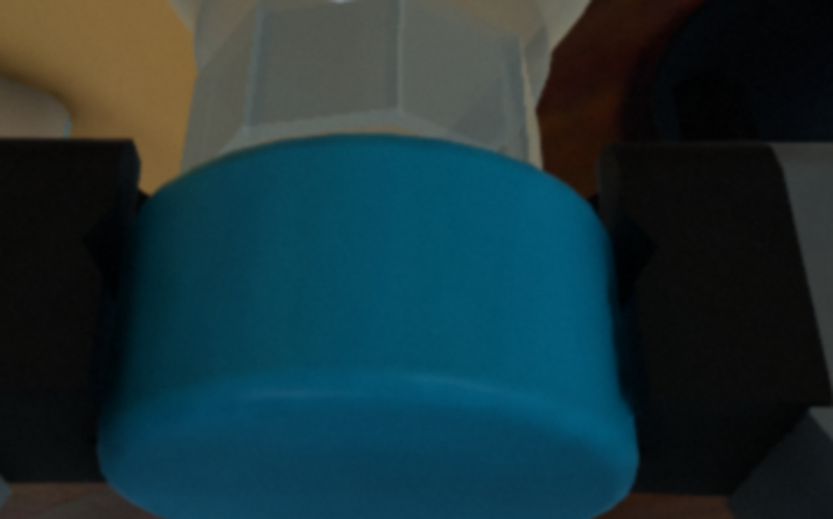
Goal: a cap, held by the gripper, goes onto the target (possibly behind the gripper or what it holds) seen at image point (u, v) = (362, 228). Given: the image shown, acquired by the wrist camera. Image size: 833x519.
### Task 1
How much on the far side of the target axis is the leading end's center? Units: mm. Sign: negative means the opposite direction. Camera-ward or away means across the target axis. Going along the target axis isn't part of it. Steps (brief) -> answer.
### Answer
Leading end at [366, 252], target at [362, 228]
Gap along the axis ≈ 3.4 mm
Pushed straight on, it lands at [368, 209]
Its miss has a component of 19.4 px closer to the camera
Scale that way ≈ 8.65 px/mm
Offset = 19.4 / 8.65 = 2.2 mm
Final answer: -2.2
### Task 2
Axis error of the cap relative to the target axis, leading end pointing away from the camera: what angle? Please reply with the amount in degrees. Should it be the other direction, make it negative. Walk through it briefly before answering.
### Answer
If it were straight, the cap would be seen about 56° from end-on
It's seen about 64° from end-on
Its rear end leans 64 - 56 = 8° farther from the camera, so its leading end points closer to the camera
Final answer: -8
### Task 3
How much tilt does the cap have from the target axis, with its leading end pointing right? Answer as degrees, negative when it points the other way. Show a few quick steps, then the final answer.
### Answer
Leading end at [366, 252]
10 mm back along its center line: [365, 404]
If it were straight, that would be at [361, 395]
The difference has a component of 4.0 px right
At about 16.89 px/mm, that's 4.0 / 16.89 = 0.2 mm
Its rear end leans asin(0.2 / 10) = 1° that way, so its leading end points left
Final answer: -1
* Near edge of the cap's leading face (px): [372, 123]
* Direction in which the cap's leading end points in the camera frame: [0.03, -0.80, 0.60]
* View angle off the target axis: 55°
